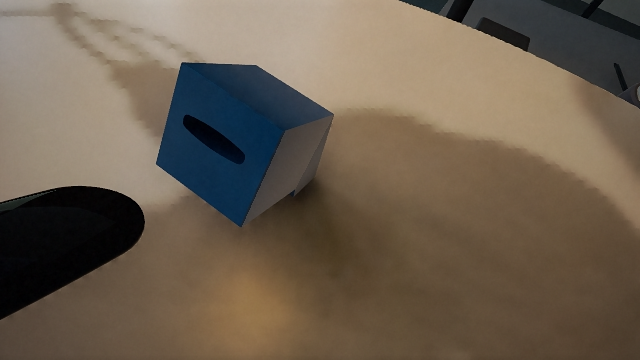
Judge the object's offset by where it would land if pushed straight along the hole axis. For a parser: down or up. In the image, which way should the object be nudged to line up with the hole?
up

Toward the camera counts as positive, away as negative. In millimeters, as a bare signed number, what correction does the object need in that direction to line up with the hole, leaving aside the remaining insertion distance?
2.1

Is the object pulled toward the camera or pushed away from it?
pushed
